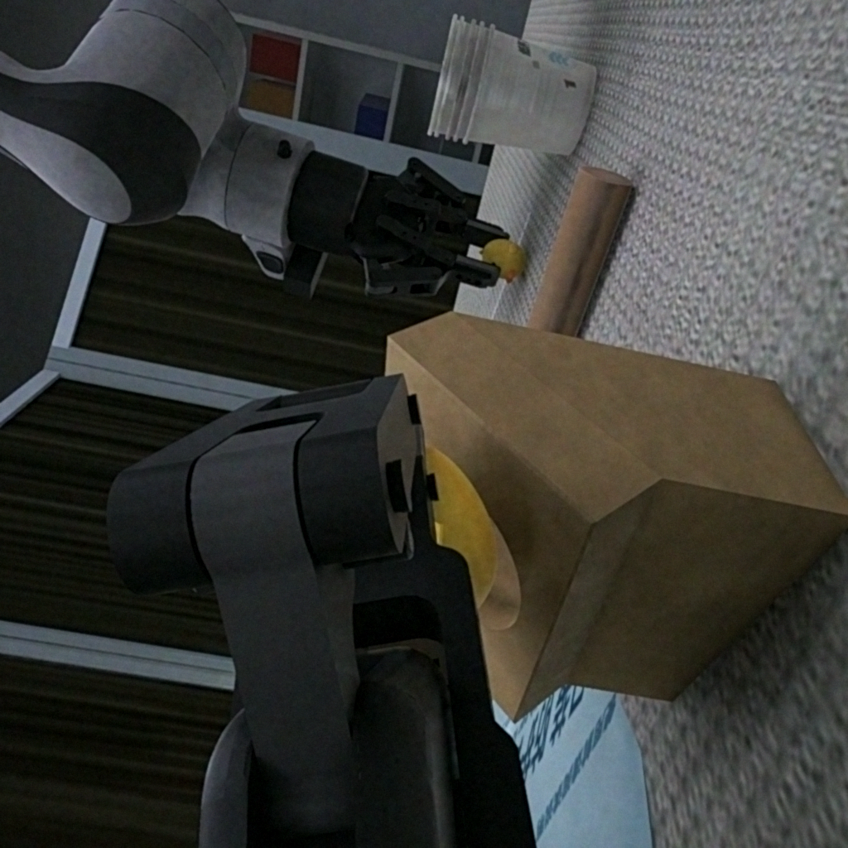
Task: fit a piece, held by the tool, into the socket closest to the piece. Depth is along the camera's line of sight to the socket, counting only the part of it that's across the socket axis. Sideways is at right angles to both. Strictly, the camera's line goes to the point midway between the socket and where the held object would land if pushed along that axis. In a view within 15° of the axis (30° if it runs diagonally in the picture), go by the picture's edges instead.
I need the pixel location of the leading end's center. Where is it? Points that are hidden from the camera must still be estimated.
(449, 511)
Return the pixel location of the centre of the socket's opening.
(458, 550)
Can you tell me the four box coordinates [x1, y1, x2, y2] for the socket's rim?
[405, 470, 520, 629]
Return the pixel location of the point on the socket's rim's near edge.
(498, 529)
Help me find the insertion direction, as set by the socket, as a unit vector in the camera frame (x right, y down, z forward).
[0.79, -0.38, 0.49]
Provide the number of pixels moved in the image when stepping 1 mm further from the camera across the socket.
1.7
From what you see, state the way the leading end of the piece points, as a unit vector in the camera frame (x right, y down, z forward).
[0.79, -0.38, 0.48]
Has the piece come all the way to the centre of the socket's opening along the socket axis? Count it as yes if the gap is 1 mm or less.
no
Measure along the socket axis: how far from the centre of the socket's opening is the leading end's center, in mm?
8.3 mm
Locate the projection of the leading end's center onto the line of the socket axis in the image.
(434, 564)
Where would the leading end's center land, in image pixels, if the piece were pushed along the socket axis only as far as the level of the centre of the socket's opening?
(475, 496)
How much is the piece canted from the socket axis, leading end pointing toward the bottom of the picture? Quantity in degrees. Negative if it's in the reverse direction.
0
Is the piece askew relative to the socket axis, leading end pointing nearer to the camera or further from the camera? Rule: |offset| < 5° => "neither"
neither
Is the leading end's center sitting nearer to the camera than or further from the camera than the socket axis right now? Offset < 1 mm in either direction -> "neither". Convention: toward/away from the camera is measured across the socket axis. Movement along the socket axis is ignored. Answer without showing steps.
nearer
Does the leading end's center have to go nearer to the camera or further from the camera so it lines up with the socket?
further
